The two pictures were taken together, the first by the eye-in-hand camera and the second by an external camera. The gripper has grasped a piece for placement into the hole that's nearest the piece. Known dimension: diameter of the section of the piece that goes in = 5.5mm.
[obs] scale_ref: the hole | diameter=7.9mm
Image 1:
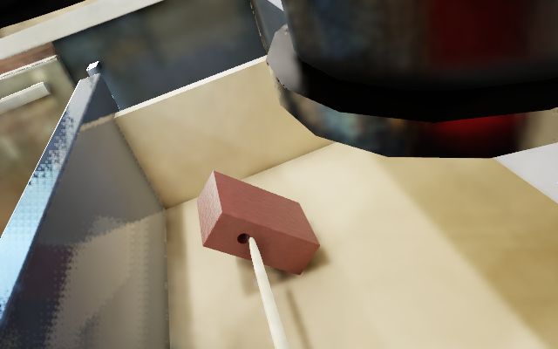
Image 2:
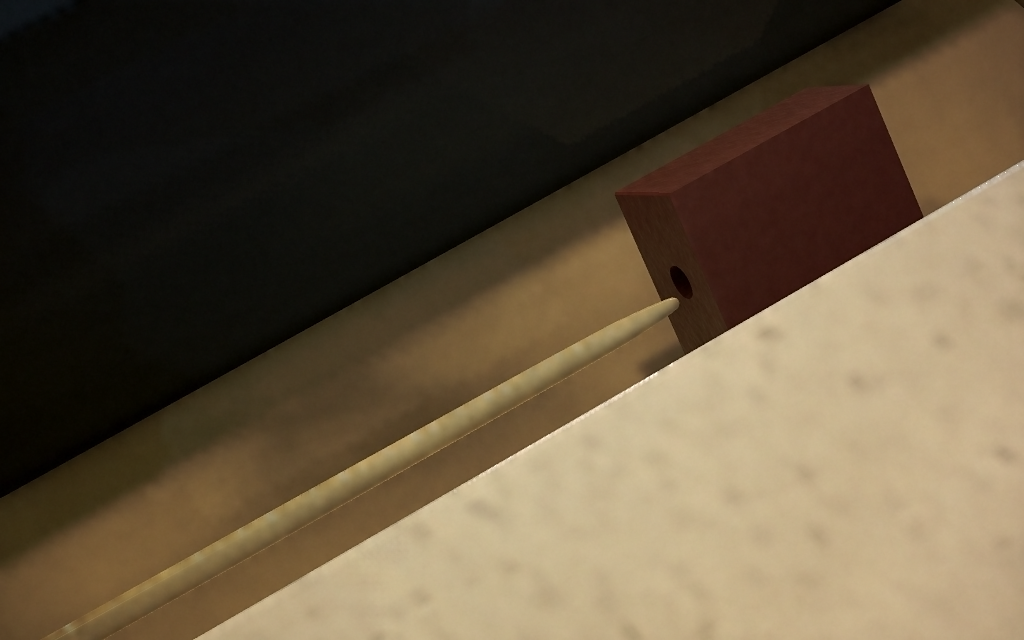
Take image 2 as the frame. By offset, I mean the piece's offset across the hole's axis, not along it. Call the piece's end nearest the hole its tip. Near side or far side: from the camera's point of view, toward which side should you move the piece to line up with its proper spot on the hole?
Far side
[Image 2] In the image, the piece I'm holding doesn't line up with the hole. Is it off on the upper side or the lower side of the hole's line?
lower
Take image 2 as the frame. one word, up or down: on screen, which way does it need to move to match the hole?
up
